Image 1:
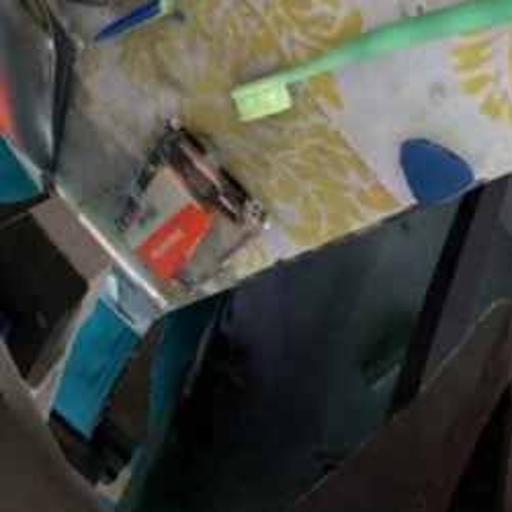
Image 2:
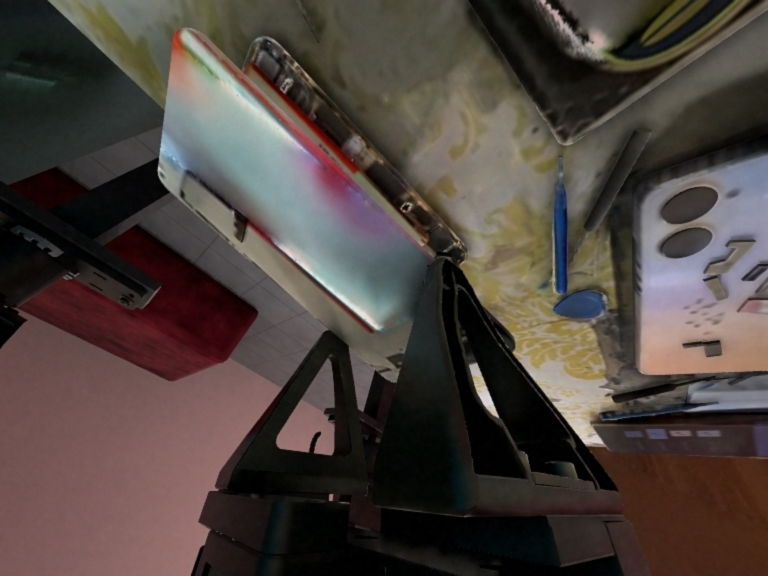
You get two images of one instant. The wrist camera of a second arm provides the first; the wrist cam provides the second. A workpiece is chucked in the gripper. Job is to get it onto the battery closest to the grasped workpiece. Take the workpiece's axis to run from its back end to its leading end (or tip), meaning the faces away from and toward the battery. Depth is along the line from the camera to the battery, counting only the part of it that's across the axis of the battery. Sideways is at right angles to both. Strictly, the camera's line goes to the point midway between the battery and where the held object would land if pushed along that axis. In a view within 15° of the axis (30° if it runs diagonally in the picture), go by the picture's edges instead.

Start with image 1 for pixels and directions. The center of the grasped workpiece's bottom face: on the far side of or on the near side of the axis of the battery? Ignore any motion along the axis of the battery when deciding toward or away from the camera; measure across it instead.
Near side
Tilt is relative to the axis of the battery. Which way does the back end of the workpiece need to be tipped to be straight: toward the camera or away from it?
The back end needs to be tipped toward the camera.
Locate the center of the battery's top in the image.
(164, 234)
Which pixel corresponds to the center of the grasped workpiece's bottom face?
(102, 270)
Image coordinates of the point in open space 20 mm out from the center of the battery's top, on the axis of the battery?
(146, 257)
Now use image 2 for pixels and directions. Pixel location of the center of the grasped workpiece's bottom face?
(333, 256)
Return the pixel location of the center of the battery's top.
(326, 192)
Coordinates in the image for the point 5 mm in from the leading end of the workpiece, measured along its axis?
(328, 262)
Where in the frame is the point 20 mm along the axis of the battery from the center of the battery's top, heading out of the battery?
(312, 209)
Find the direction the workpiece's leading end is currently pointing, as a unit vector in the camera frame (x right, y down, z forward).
[0.33, -0.59, 0.73]
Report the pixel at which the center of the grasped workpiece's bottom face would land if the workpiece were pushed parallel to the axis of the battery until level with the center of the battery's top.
(366, 198)
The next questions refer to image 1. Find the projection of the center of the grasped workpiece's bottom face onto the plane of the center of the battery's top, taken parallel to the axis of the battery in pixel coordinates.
(152, 206)
